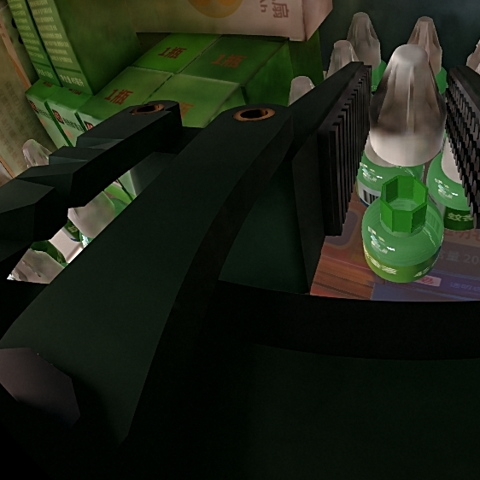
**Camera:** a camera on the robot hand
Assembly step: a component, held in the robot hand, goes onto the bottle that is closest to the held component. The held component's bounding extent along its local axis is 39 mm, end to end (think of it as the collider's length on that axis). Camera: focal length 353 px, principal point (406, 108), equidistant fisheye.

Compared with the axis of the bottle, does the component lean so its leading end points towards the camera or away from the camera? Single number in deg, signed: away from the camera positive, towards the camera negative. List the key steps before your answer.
Leading end at (406, 135)
30 mm back along its center line: (409, 75)
If it were straight, that would be at (409, 66)
The difference has a component of 8.3 px towards the camera
At about 1.78 px/mm, that's 8.3 / 1.78 = 4.7 mm
Its top leans asin(4.7 / 30) = 9° that way, so its leading end points away from the camera
Answer: 9
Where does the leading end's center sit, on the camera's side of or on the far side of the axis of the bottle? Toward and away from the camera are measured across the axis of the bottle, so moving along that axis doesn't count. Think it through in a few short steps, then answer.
Leading end at (406, 135), bottle at (404, 193)
Gap along the axis ≈ 32.6 mm
Pushed straight on, it lands at (403, 189)
Its miss has a component of 4.0 px away from the camera
Scale that way ≈ 1.84 px/mm
Offset = 4.0 / 1.84 = 2.2 mm
Answer: far side
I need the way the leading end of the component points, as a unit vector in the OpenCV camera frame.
[-0.03, 0.66, 0.75]
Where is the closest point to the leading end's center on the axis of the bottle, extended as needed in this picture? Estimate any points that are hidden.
(407, 139)
